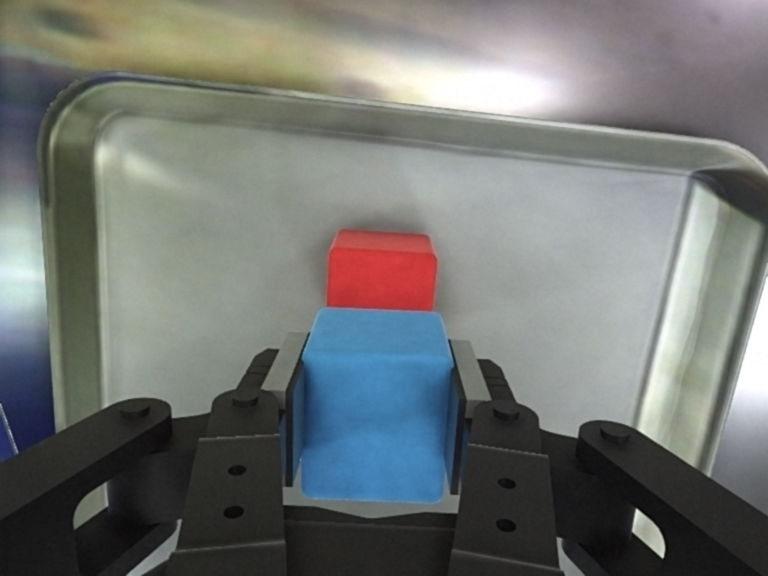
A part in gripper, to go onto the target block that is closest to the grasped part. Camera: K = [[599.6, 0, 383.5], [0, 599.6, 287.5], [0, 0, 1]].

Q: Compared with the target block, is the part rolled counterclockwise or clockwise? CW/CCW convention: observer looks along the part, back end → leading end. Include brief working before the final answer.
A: Across its leading end, its midline runs from [318, 368] to [436, 373]
Matched to the target block, that would run from [318, 366] to [436, 374]
So it's rolled about 2° counterclockwise
=> counterclockwise

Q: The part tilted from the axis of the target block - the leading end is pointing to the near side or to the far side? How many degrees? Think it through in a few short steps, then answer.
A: If it were straight, the part would be seen about 24° from end-on
It's seen about 24° from end-on
Its back end leans 24 - 24 = 0°
=> 0°

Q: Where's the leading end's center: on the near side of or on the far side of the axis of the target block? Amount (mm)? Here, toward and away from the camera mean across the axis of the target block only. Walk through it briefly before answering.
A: Leading end at [377, 370], target block at [379, 310]
Gap along the axis ≈ 32.3 mm
Pushed straight on, it lands at [379, 331]
Its miss has a component of 20.4 px to the far side
Scale that way ≈ 2.81 px/mm
Offset = 20.4 / 2.81 = 7.3 mm
=> 7.3 mm to the far side

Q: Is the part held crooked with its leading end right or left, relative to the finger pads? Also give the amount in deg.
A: 0°

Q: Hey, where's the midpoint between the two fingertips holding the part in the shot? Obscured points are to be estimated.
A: [377, 380]

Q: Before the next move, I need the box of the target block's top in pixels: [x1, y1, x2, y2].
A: [324, 249, 437, 367]
